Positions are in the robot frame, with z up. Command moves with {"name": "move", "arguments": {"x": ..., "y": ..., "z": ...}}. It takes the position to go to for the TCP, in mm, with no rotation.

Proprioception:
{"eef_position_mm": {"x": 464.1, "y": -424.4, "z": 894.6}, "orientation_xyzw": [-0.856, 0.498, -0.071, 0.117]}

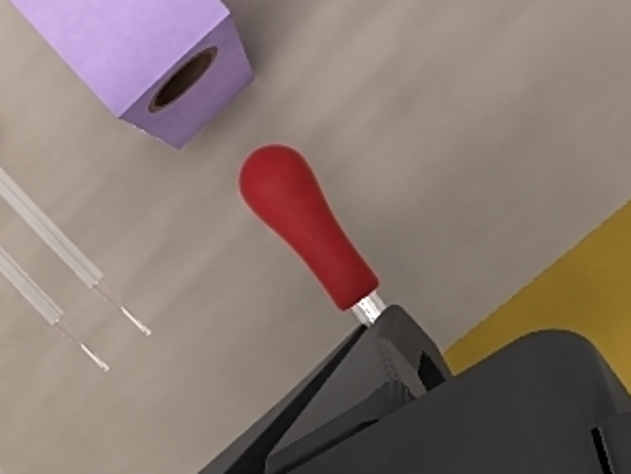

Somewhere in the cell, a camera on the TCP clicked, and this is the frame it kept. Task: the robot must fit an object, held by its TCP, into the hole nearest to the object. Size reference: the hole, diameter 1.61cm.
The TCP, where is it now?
{"x": 464.1, "y": -424.4, "z": 894.6}
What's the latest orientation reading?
[-0.856, 0.498, -0.071, 0.117]
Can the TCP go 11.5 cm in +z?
{"name": "move", "arguments": {"x": 464.1, "y": -424.4, "z": 1009.6}}
